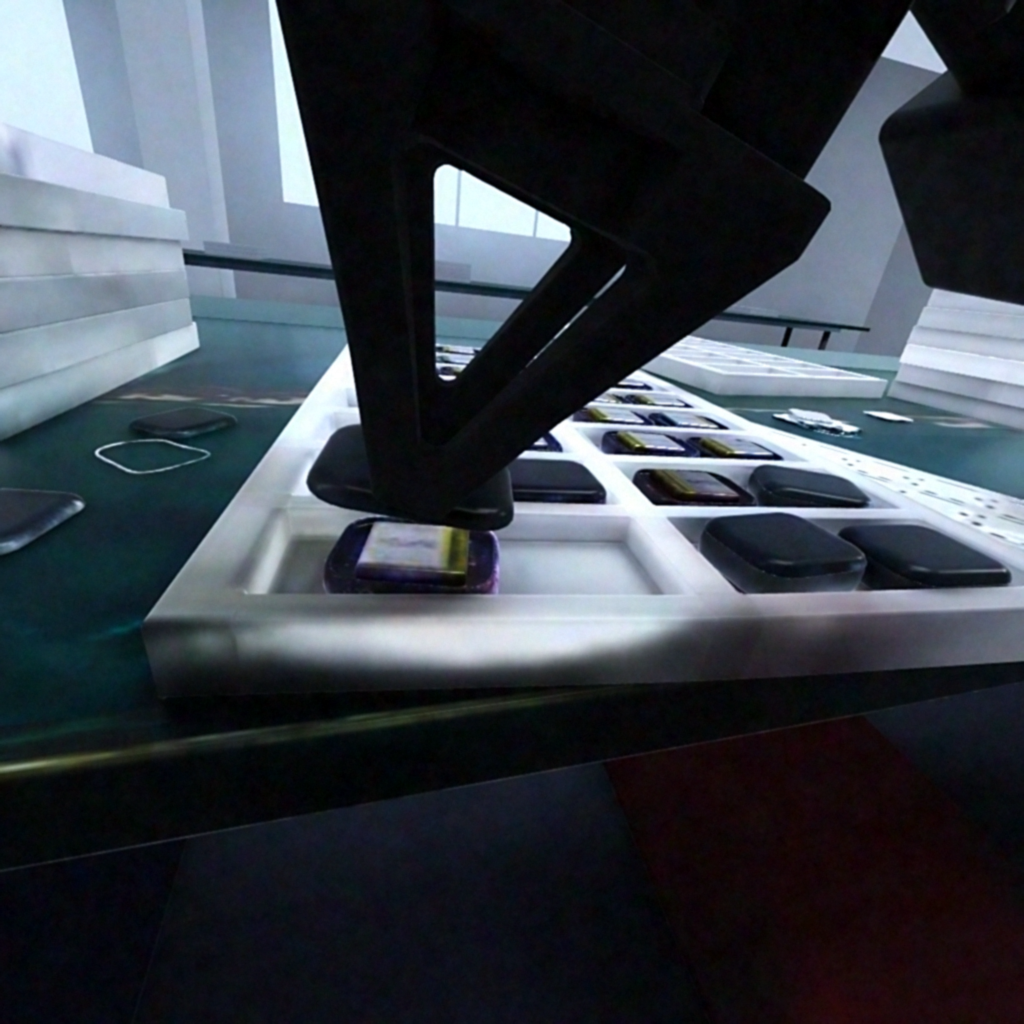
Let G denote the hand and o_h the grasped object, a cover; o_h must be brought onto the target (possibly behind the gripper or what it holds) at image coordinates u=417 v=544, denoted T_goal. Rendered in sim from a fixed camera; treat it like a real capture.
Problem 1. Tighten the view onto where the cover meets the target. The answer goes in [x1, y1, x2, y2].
[250, 370, 580, 700]
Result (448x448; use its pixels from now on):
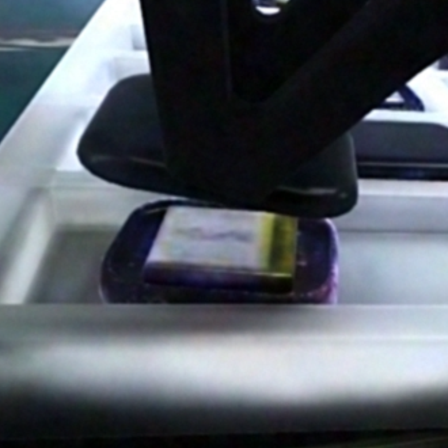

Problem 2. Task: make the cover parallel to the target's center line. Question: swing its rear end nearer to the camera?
no

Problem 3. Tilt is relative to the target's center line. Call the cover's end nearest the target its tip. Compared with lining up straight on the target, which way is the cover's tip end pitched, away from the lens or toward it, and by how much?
Away from the lens, 6.8°

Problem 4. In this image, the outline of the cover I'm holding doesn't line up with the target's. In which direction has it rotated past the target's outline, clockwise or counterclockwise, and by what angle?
Counterclockwise, 1.7°.

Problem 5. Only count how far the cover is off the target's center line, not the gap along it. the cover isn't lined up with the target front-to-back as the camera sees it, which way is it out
forward, toward the camera

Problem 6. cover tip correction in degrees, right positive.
7.3

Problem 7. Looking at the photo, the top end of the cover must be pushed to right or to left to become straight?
left
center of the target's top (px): [226, 236]
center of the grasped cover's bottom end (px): [228, 144]
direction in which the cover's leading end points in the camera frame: [-0.25, 0.83, 0.50]

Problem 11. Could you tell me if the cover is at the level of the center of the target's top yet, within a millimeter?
no
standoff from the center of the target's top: 26.1 mm
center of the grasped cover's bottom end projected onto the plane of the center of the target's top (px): [224, 270]
